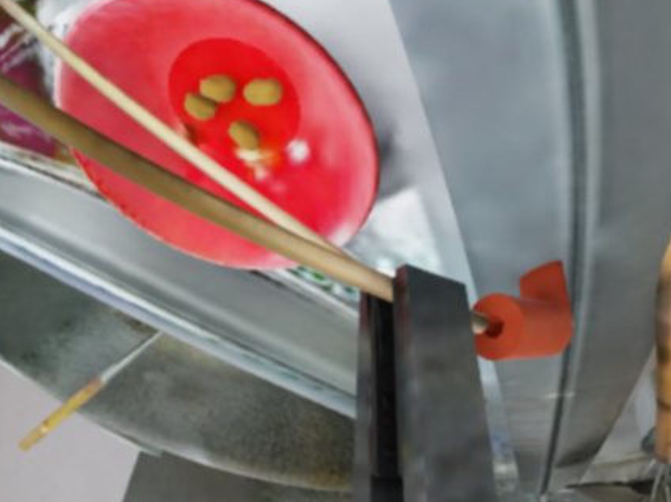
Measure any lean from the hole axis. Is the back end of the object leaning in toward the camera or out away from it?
away
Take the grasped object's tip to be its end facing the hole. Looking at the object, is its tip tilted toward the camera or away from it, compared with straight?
toward
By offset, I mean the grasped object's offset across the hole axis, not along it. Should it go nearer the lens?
Yes
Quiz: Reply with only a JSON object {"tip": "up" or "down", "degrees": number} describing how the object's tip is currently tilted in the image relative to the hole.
{"tip": "down", "degrees": 11}
